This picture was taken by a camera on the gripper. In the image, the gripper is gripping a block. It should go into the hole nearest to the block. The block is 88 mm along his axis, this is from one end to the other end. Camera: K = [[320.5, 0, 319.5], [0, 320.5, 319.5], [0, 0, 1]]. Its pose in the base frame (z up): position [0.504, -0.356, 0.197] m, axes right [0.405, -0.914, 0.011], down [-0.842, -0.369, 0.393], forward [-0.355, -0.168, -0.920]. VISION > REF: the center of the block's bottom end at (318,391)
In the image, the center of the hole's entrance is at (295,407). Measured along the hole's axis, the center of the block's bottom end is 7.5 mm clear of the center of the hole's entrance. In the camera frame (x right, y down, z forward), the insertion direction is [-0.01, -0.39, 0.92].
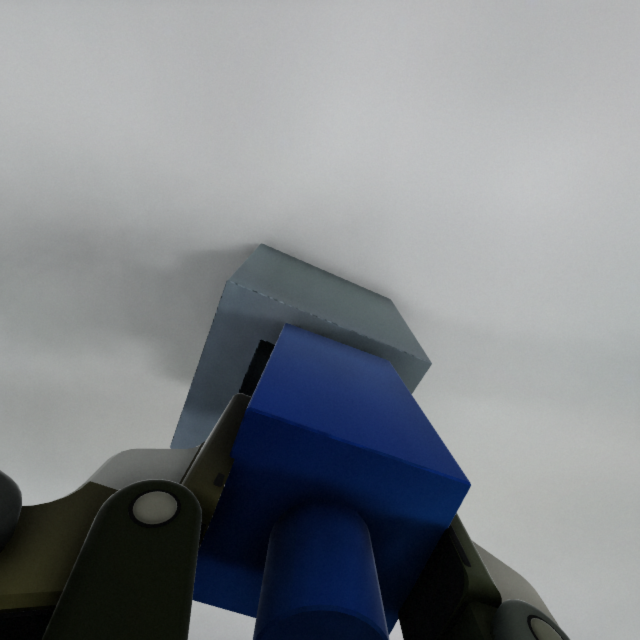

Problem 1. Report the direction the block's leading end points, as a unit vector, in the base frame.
[-0.18, -0.08, -0.98]

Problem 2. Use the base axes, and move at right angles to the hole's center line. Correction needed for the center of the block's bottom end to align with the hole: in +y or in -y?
+y

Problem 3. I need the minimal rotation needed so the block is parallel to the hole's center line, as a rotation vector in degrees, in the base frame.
[5, -10, 0]

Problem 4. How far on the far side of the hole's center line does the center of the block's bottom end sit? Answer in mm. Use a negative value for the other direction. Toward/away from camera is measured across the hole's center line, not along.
-14.4

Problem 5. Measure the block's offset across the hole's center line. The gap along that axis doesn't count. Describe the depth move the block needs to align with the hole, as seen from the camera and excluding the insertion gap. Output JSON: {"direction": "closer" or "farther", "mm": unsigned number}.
{"direction": "farther", "mm": 14.4}

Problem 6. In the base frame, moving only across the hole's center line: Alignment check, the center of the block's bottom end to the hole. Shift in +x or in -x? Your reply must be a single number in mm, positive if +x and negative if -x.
-16.8

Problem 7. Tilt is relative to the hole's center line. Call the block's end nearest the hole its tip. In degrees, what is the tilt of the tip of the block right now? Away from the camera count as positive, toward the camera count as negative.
+11°

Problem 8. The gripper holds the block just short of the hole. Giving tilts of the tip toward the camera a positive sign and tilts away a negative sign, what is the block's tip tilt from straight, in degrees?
-11°

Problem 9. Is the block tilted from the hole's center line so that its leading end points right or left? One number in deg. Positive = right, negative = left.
1

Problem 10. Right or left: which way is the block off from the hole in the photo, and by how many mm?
Right, 9.4 mm

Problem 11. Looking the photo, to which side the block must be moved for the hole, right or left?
Left

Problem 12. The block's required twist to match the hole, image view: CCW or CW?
CW

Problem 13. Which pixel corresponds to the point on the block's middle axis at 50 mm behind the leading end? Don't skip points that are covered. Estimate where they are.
(319,474)

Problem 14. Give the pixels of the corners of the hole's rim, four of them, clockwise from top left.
(260,339), (372,381), (324,463), (222,430)

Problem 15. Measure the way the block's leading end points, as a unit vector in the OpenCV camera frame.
[-0.01, -0.21, 0.98]

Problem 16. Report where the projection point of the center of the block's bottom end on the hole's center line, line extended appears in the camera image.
(294,418)

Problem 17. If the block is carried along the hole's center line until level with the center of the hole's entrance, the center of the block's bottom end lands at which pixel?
(318,380)
